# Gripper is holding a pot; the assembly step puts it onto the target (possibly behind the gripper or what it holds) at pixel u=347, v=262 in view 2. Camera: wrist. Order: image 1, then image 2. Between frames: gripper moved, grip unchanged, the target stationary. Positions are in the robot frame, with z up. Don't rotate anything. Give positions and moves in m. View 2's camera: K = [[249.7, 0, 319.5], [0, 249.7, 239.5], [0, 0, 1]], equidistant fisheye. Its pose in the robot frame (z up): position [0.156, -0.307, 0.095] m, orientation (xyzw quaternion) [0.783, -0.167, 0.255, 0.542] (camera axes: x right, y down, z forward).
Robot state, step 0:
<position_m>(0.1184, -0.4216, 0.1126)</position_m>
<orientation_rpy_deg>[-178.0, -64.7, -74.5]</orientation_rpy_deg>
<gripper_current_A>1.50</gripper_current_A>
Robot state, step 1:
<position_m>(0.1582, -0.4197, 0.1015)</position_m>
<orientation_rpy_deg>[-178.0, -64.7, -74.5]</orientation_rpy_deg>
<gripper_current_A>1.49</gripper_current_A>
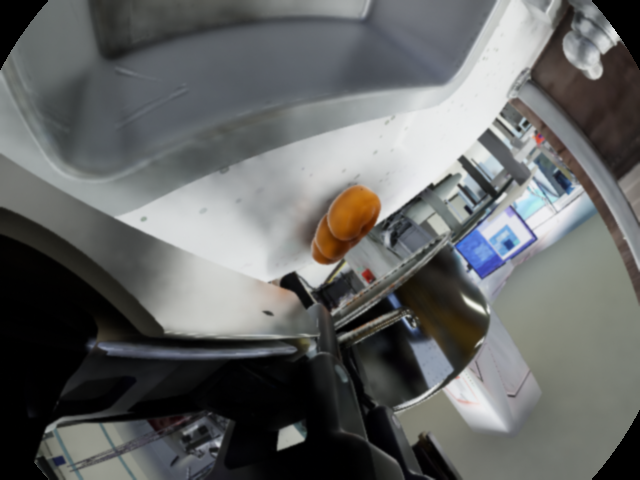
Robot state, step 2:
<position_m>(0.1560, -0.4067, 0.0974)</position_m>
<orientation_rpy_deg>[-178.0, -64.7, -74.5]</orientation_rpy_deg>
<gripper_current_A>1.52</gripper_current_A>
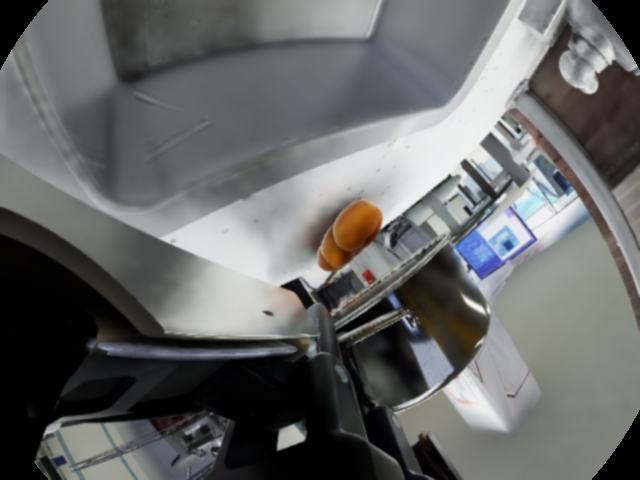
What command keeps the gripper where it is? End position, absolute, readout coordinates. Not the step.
(0.1560, -0.4067, 0.0974)
